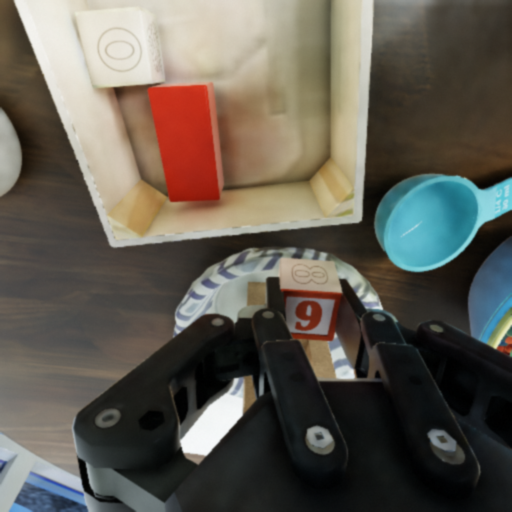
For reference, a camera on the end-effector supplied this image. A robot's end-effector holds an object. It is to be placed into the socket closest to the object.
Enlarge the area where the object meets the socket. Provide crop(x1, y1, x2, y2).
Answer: crop(210, 250, 380, 420)
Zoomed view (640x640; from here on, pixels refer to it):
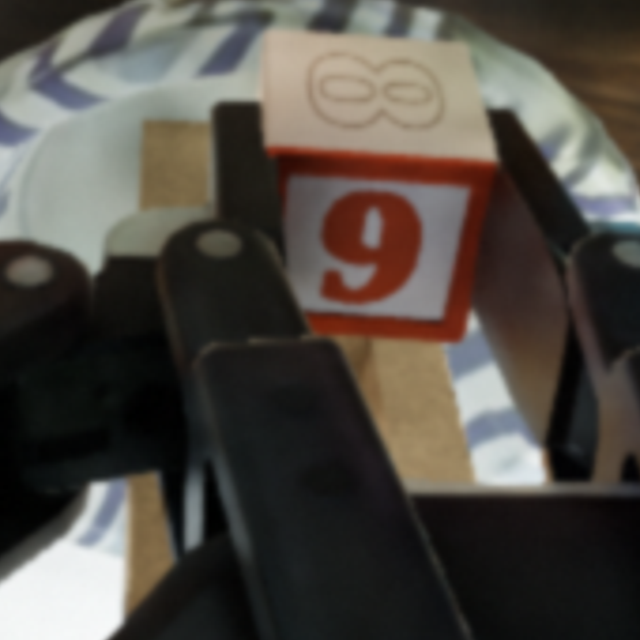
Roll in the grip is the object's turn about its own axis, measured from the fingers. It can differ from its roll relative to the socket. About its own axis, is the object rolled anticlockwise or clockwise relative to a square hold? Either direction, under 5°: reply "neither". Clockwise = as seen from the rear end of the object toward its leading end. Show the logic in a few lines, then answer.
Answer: Across its leading end, its midline runs from [246, 254] to [449, 269]
Square in the fingers, that would run from [246, 258] to [448, 265]
So it's rolled about 3° clockwise
Answer: neither
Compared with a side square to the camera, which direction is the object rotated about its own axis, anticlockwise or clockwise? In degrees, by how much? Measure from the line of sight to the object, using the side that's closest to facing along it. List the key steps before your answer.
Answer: Across its leading end, its midline runs from [246, 254] to [449, 269]
Square to the camera, that would run from [248, 243] to [450, 280]
So it's rolled about 10° anticlockwise
Answer: anticlockwise, 10°
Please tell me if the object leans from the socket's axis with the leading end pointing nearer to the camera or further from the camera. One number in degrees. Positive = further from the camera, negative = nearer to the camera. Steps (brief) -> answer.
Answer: If it were straight, the object would be seen about 49° from end-on
It's seen about 49° from end-on
Its rear end leans 49 - 49 = 0°
Answer: 0
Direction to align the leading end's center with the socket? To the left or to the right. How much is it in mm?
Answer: left, 5.1 mm
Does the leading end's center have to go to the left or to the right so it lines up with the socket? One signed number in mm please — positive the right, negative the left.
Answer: -5.1
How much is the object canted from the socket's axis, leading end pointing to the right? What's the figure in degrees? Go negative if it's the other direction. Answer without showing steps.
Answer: +1
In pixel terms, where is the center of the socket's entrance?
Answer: [289, 404]
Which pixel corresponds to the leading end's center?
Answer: [348, 261]
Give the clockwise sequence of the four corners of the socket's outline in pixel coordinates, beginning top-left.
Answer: [193, 329], [370, 336], [399, 489], [196, 482]
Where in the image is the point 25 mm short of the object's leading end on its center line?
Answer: [370, 116]
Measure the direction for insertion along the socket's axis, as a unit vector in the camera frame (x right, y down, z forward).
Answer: [-0.06, 0.86, 0.51]
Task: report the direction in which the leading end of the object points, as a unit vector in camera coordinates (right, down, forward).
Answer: [-0.04, 0.86, 0.51]
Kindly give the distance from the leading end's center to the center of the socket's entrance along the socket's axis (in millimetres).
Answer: 32.8 mm
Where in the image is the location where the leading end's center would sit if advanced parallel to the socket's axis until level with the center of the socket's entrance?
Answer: [320, 422]
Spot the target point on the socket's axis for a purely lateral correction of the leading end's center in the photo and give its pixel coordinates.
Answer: [313, 244]
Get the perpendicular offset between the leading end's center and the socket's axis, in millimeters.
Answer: 5.6 mm
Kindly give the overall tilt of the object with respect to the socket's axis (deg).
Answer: 1°
